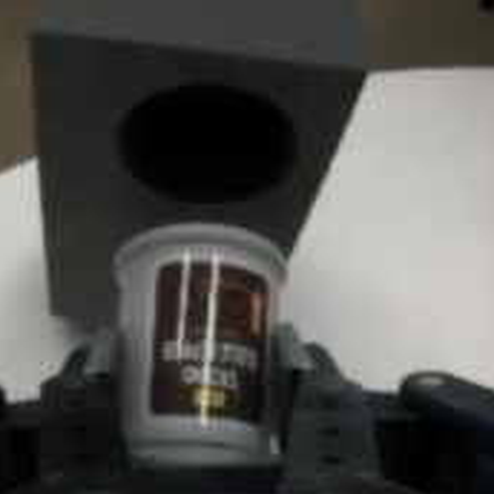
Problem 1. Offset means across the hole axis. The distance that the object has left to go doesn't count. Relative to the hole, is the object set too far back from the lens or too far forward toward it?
Too far back from the lens, 24.6 mm.

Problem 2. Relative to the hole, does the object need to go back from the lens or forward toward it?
Forward toward the lens, 24.6 mm.

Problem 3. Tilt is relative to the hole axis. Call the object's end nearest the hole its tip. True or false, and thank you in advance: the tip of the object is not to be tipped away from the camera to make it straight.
False

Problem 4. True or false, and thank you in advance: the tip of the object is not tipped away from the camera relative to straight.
True
